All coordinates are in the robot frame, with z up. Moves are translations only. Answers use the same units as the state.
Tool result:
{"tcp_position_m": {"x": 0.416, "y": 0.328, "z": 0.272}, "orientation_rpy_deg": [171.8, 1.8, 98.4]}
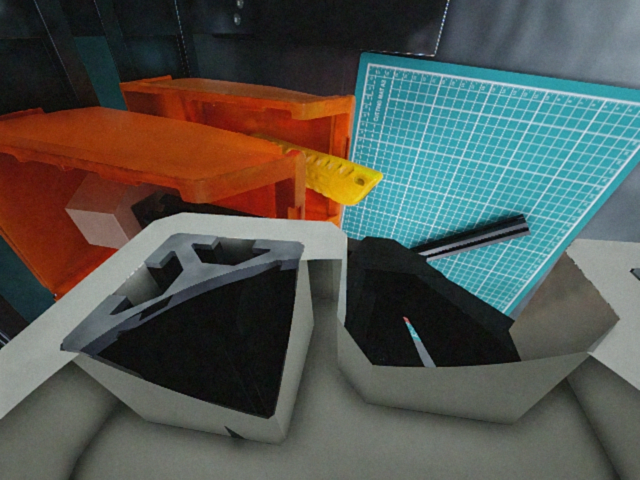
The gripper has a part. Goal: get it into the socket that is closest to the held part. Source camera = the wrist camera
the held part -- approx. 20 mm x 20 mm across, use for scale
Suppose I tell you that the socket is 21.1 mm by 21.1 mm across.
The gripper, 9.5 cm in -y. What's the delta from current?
{"x": 0.000, "y": -0.095, "z": 0.000}
